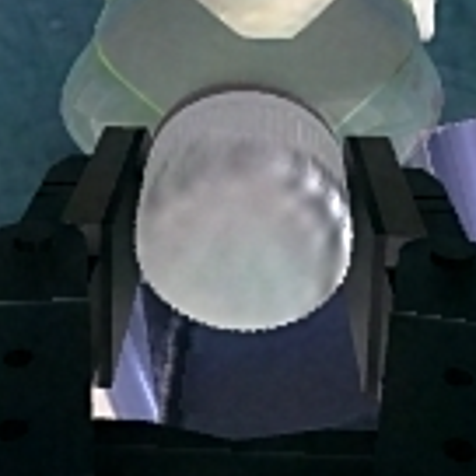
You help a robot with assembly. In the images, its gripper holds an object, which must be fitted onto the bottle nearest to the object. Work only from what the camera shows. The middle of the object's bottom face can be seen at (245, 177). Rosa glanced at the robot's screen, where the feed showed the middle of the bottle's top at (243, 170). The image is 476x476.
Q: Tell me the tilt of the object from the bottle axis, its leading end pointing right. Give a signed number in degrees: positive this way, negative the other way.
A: -1
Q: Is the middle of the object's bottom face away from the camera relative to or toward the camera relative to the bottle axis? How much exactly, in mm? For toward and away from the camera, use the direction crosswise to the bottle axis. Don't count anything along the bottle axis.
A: Toward, 0.5 mm
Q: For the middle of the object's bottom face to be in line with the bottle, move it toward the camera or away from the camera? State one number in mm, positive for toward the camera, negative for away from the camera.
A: -0.5
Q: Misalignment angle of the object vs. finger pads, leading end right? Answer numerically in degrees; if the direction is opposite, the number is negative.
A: 0
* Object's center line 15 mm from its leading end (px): (242, 237)
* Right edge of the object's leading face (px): (344, 185)
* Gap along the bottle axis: 2.8 mm
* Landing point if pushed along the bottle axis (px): (246, 168)
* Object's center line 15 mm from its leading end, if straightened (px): (240, 235)
